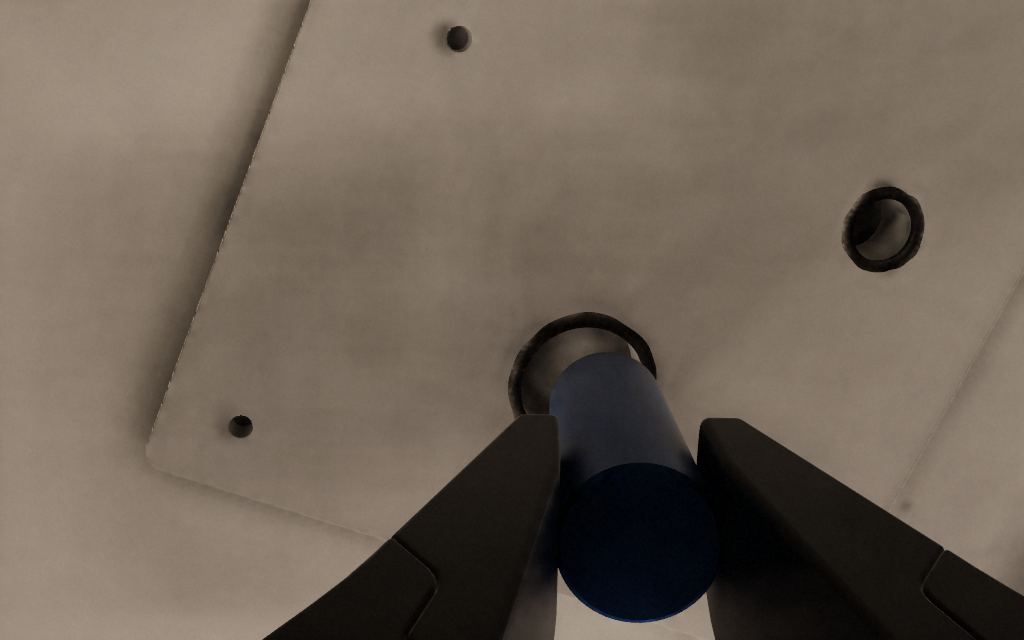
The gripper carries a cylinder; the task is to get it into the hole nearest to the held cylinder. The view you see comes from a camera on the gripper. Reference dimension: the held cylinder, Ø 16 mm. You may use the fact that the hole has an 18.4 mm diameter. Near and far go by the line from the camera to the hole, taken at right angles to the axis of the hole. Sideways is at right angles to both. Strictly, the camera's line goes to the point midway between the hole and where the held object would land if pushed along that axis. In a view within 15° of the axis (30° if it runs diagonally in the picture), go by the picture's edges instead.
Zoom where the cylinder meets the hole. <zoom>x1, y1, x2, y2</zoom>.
<zoom>500, 150, 990, 640</zoom>
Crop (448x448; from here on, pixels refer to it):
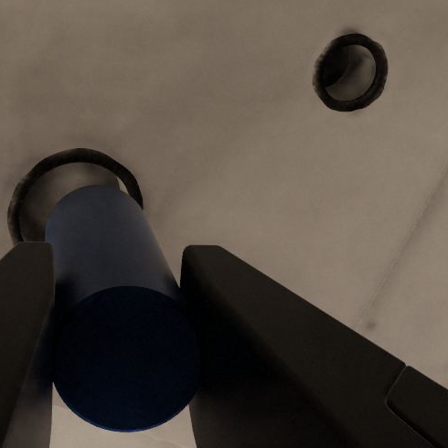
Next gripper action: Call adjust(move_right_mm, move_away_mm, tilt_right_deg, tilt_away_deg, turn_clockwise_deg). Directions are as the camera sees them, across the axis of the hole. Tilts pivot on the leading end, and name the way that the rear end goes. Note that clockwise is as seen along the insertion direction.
adjust(-1.4, -1.1, 5, 11, 0)
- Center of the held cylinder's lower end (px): (96,234)
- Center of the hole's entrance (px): (76,217)
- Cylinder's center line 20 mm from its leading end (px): (106,274)
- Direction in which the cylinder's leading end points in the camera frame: [0.03, -0.18, 0.98]
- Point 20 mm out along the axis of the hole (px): (105,268)
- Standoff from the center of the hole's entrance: 7.1 mm
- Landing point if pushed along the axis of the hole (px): (86,218)
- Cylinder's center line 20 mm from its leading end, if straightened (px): (130,291)
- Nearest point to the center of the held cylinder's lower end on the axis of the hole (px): (86,233)
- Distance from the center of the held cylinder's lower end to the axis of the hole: 1.7 mm
